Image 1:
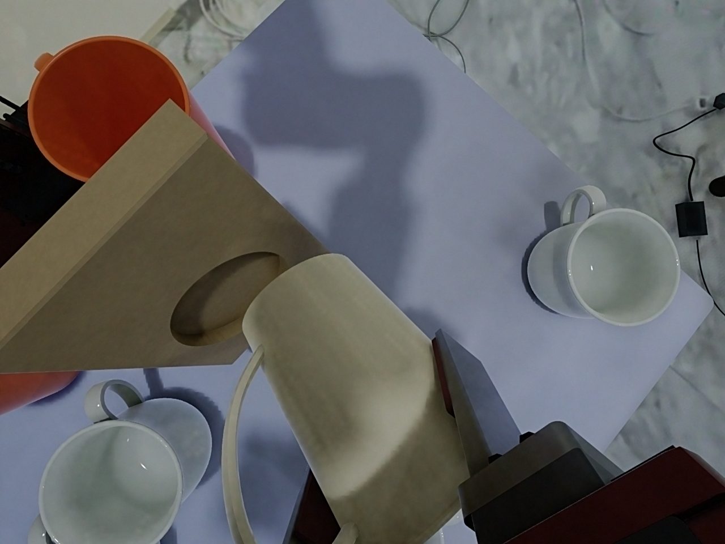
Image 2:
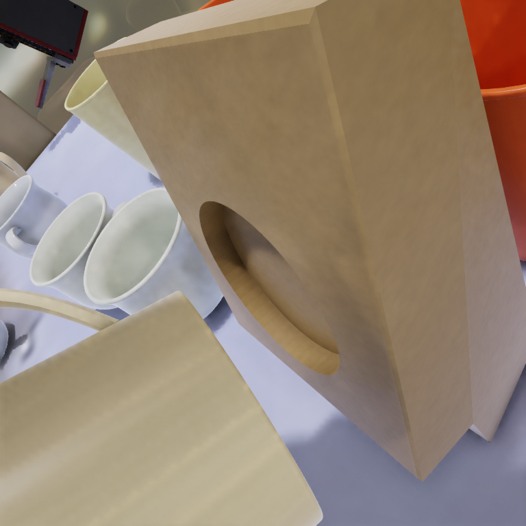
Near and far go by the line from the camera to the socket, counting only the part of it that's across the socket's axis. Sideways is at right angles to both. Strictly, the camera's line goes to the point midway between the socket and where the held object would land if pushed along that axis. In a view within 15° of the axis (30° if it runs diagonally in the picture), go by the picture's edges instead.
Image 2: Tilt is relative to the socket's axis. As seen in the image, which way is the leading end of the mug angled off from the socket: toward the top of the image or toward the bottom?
bottom

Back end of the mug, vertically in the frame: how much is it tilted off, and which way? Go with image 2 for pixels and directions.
5.3°, up

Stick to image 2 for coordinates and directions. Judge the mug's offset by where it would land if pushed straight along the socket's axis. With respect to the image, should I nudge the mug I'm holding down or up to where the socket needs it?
up

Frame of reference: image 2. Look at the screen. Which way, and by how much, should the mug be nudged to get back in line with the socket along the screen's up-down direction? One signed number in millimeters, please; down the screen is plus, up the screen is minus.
-20.9 mm

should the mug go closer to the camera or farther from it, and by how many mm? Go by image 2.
farther from the camera, 17.5 mm

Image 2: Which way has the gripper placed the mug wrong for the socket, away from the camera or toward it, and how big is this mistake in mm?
Toward the camera, 17.5 mm.

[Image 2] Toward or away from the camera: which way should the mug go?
Away from the camera

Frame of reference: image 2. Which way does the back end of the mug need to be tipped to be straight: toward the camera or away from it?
The back end needs to be tipped toward the camera.

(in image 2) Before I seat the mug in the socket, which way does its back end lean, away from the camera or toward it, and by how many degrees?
Away from the camera, by 2.7 degrees.

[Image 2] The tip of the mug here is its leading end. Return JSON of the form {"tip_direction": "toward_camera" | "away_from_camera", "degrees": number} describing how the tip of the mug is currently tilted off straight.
{"tip_direction": "toward_camera", "degrees": 2.7}
